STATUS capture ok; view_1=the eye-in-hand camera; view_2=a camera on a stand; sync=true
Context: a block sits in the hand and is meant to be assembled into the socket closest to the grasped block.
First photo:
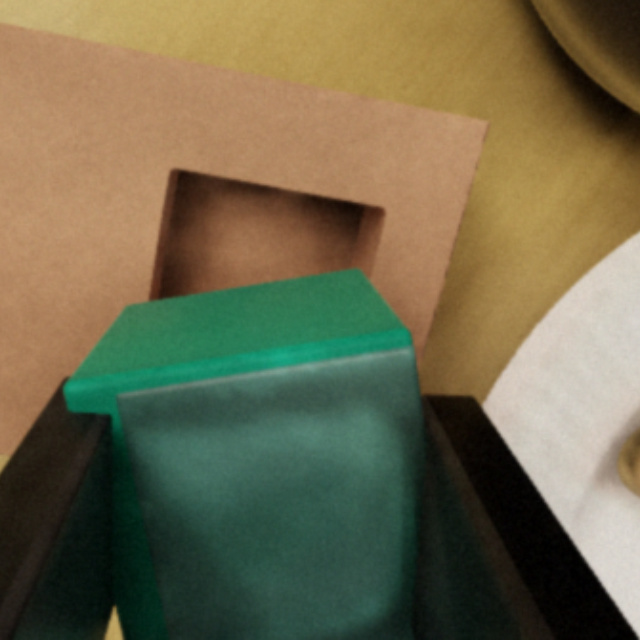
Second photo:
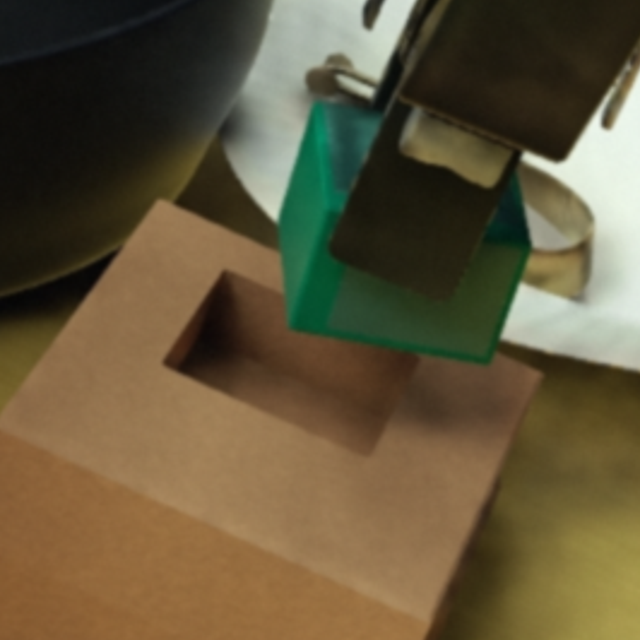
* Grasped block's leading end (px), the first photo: (262, 401)
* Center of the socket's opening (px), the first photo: (258, 295)
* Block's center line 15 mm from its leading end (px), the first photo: (264, 463)
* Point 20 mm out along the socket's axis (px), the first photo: (261, 346)
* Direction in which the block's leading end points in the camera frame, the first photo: [0.00, -0.16, 0.99]
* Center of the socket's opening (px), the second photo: (295, 360)
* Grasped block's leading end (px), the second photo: (381, 293)
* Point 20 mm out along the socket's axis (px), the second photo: (333, 267)
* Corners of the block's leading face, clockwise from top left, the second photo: (276, 220), (470, 257), (490, 368), (287, 331)
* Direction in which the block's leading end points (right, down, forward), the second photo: [-0.30, 0.79, 0.53]
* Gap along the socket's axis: 18 mm
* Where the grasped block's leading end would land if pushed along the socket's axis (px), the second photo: (346, 377)
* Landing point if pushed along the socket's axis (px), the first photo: (259, 345)
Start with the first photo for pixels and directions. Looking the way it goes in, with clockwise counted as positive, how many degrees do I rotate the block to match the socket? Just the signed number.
+20
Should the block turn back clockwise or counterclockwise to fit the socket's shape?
clockwise
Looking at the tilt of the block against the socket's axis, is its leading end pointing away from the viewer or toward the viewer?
Away
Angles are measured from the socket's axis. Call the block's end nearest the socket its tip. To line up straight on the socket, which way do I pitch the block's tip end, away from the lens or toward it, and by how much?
Toward the lens, 4°
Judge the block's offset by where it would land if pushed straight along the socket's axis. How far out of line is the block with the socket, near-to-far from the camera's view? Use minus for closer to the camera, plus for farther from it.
+9 mm
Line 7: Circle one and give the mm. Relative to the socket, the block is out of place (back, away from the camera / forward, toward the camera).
Back, away from the camera, 9 mm
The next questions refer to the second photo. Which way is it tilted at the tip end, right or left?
right
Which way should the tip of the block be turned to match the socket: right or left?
Left
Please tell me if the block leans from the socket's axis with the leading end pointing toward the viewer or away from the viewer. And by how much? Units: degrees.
1 degree away
